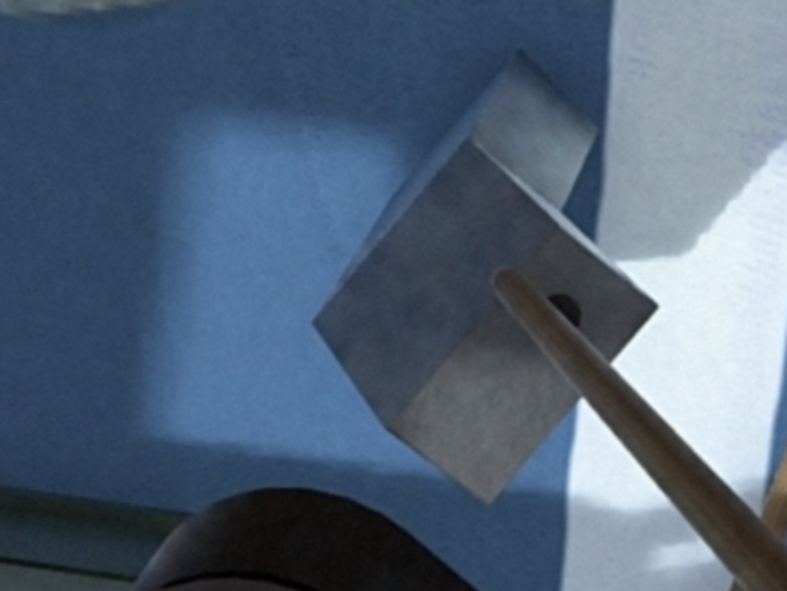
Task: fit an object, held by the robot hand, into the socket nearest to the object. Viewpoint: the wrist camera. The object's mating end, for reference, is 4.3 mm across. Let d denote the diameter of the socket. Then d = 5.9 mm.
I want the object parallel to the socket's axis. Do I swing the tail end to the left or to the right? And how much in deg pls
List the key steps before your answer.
Leading end at [502, 276]
50 mm back along its center line: [652, 442]
If it were straight, that would be at [653, 440]
The difference has a component of 0.7 px to the left
At about 9.66 px/mm, that's 0.7 / 9.66 = 0.1 mm
Its tail end leans asin(0.1 / 50) = 0° that way
Final answer: 0°
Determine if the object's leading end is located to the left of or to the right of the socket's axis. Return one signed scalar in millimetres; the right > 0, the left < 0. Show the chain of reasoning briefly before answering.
Leading end at [502, 276], socket at [557, 317]
Gap along the axis ≈ 1.5 mm
Pushed straight in, it lands at [498, 272]
Its miss has a component of 60.5 px to the left
Scale that way ≈ 8.23 px/mm
Offset = 60.5 / 8.23 = 7.4 mm
Final answer: -7.4
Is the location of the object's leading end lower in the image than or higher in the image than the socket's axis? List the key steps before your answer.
Leading end at [502, 276], socket at [557, 317]
Gap along the axis ≈ 1.5 mm
Pushed straight in, it lands at [498, 272]
Its miss has a component of 49.7 px toward the top of the picture
Scale that way ≈ 8.08 px/mm
Offset = 49.7 / 8.08 = 6.2 mm
Final answer: Higher
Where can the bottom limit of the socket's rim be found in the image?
[556, 341]
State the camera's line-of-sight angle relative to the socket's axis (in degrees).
27°
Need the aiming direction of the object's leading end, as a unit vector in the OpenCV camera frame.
[-0.22, -0.34, 0.91]
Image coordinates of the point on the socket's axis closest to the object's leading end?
[561, 321]
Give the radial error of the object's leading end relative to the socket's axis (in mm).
9.6 mm
